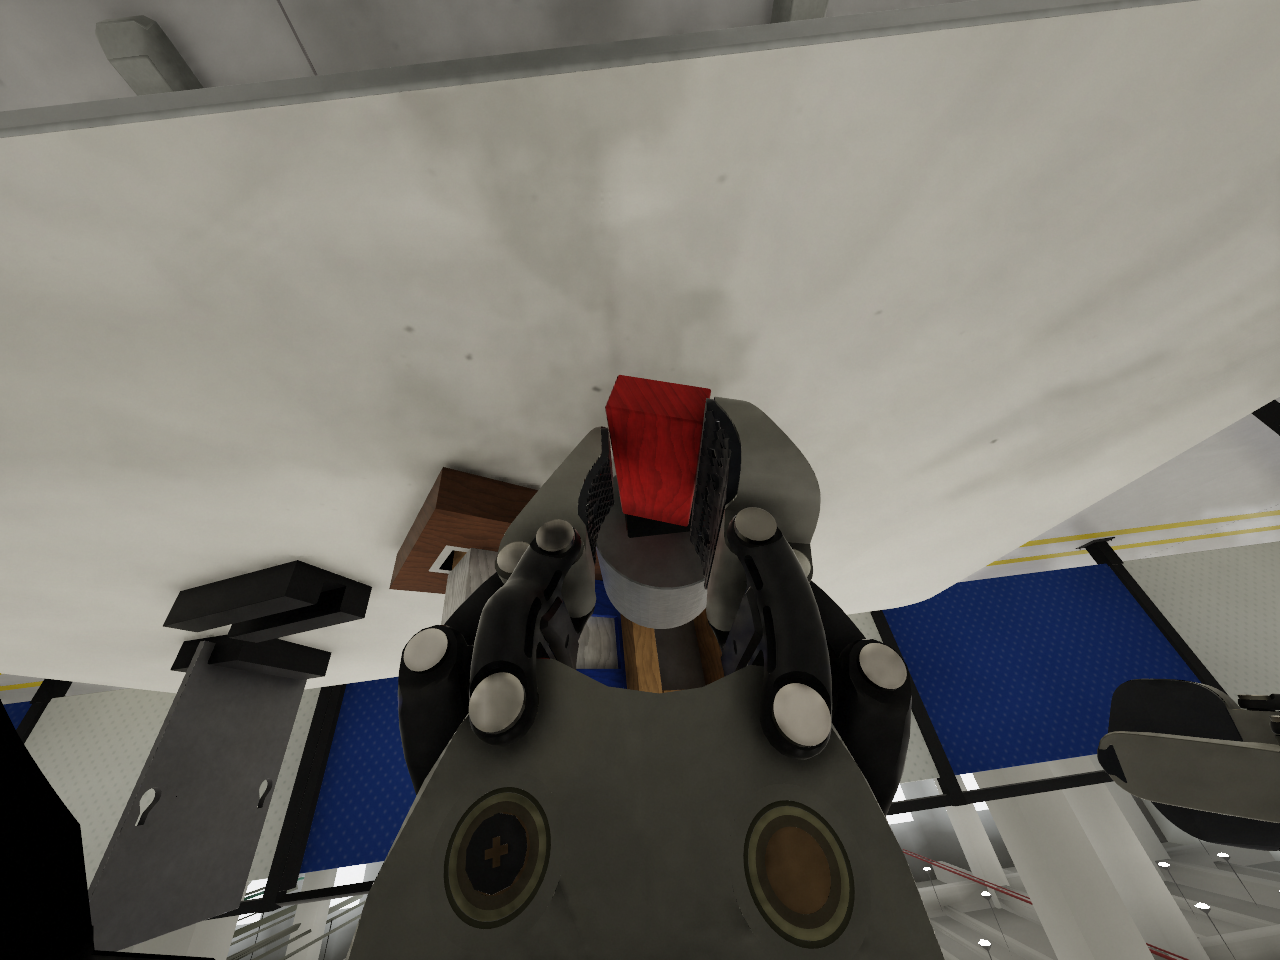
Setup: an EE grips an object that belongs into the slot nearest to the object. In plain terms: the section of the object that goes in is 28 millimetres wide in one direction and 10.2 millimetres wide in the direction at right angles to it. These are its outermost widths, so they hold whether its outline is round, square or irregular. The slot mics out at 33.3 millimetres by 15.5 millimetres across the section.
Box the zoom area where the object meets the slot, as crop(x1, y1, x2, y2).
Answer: crop(550, 380, 760, 590)
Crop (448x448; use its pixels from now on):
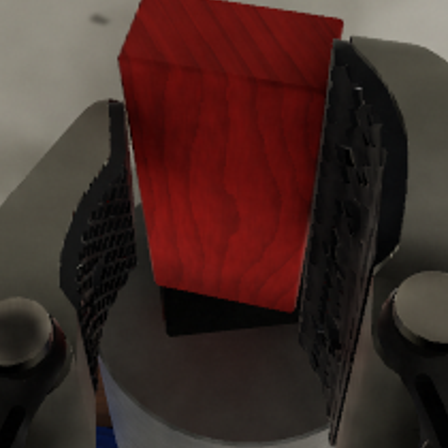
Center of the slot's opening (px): (244, 293)
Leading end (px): (225, 289)
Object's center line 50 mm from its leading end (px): (229, 124)
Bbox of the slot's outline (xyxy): [157, 251, 335, 337]
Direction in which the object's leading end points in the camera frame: [0.02, 0.56, 0.83]
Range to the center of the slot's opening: 17.5 cm
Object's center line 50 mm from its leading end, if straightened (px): (235, 127)
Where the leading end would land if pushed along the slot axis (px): (225, 293)
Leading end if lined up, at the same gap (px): (245, 288)
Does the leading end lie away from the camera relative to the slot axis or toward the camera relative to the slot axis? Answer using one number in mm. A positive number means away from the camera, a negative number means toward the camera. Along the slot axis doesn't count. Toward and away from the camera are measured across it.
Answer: -1
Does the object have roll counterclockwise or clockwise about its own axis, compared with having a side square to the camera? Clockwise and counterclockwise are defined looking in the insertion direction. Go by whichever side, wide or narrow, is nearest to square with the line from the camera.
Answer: Clockwise
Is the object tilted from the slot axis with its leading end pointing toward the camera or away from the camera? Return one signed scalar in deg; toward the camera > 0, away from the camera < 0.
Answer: 1
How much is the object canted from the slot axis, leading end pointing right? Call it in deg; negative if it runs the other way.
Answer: 1
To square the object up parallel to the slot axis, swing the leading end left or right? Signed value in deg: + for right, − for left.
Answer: -1
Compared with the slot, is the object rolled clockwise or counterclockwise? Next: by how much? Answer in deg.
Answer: Clockwise, 21 deg
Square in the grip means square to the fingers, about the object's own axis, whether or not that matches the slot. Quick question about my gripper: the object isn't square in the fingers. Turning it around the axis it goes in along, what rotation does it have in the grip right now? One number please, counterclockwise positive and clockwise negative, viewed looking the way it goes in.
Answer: -12°
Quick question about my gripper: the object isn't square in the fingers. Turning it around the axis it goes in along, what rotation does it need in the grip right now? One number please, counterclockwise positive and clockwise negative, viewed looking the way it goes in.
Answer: 12°
